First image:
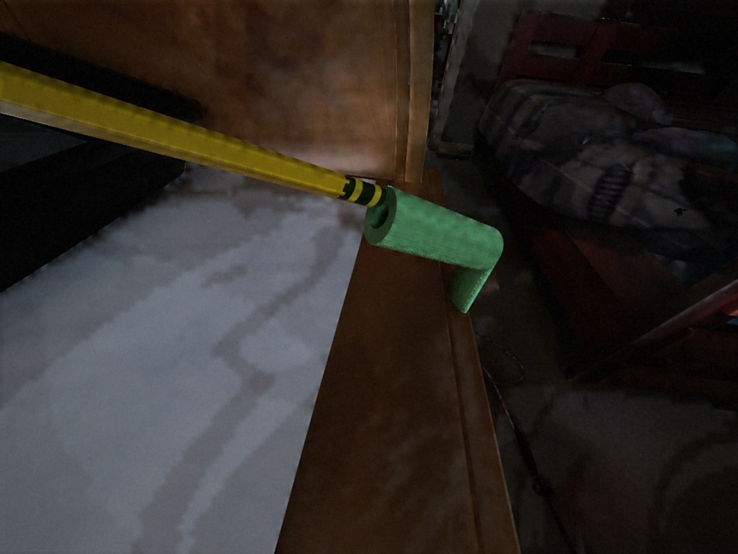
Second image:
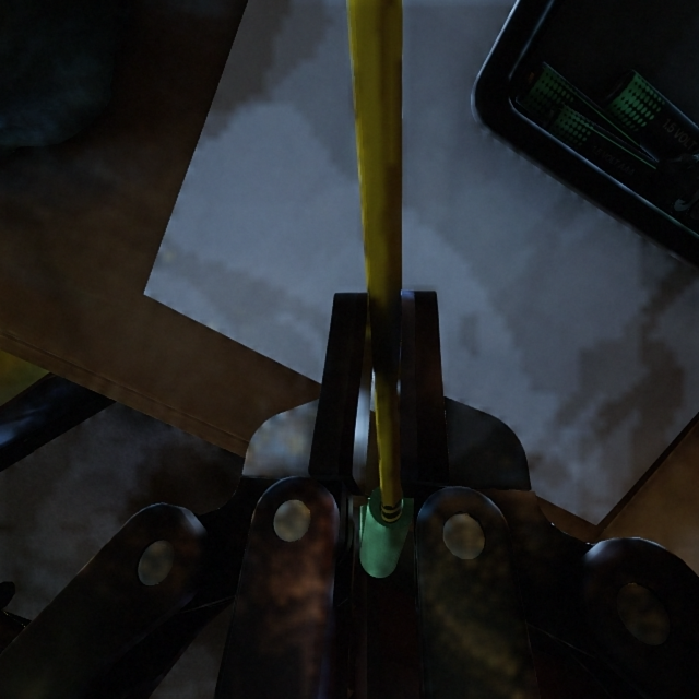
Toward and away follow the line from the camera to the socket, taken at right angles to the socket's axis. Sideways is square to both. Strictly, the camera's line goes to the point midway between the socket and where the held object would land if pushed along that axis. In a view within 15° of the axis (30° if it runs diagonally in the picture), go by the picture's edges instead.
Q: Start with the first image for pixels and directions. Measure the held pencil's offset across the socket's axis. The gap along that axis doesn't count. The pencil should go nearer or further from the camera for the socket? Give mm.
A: Further, 2 mm.
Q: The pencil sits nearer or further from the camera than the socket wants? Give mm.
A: Nearer, 2 mm.
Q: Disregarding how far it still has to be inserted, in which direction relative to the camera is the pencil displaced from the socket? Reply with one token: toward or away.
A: toward
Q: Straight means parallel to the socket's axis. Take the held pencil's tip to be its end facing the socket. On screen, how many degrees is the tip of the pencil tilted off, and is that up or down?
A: 3°, up
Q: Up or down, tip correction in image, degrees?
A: Down 3°
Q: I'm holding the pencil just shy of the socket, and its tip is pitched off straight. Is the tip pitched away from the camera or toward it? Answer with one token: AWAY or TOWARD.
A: AWAY
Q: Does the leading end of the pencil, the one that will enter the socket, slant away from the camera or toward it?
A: away
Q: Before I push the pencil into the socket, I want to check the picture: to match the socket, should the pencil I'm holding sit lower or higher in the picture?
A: lower
